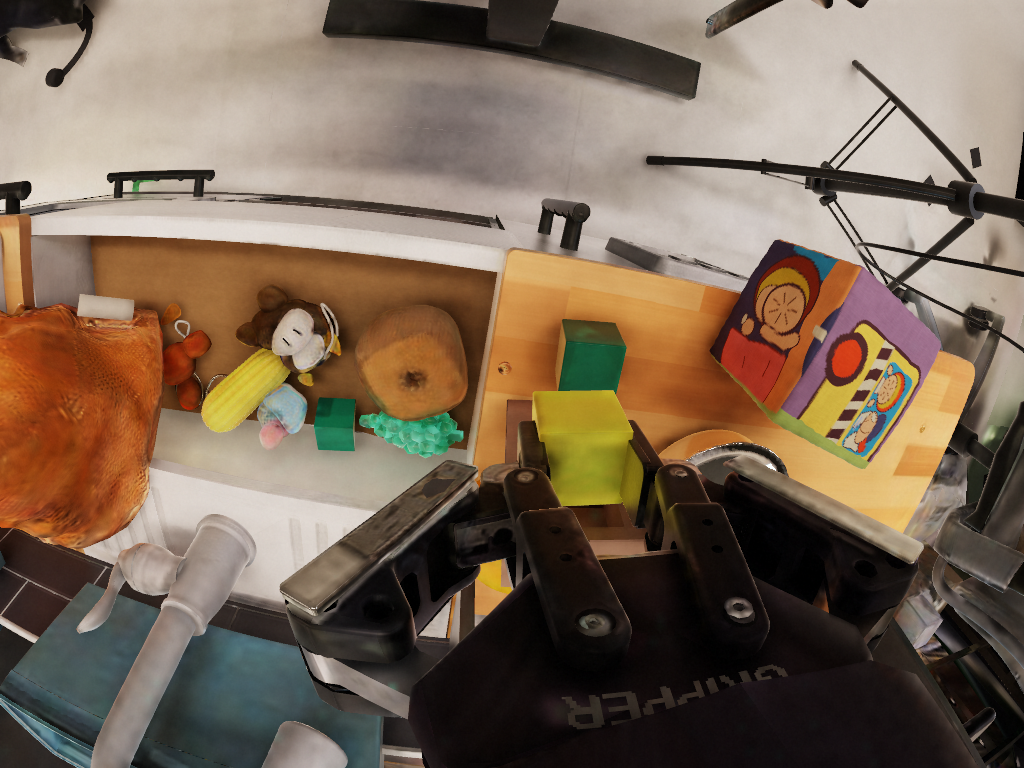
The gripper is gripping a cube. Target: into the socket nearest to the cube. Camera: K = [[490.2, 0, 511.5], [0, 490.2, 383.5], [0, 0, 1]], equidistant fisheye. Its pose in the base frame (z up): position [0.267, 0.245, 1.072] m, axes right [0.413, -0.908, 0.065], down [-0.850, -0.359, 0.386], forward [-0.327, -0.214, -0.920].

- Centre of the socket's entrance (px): (571, 498)
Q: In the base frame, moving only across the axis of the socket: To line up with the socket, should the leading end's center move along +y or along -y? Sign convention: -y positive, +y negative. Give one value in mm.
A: 0
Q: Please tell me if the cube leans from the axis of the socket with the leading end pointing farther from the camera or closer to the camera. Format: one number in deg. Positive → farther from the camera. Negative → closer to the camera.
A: +4
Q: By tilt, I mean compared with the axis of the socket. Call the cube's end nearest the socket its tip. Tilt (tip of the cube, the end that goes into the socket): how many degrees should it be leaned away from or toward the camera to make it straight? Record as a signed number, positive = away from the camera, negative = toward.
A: -4°
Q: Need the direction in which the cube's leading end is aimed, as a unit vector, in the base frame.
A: [-0.91, -0.41, -0.06]
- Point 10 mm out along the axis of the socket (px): (573, 476)
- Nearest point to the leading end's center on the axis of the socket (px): (573, 480)
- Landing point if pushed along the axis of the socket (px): (571, 498)
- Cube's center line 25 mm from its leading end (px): (579, 421)
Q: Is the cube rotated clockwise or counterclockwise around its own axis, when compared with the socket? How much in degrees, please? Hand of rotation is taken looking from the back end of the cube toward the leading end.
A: Counterclockwise, 2°
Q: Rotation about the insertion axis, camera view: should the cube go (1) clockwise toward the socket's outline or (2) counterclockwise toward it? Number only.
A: 1
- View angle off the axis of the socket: 55°
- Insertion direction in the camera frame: [-0.04, 0.92, 0.38]
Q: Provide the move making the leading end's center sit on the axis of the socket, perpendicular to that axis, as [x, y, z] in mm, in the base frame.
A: [-0.1, 0.2, -0.1]
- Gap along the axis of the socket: 8 mm
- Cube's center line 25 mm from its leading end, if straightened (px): (581, 419)
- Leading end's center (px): (574, 480)
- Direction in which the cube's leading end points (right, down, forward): [-0.01, 0.90, 0.44]
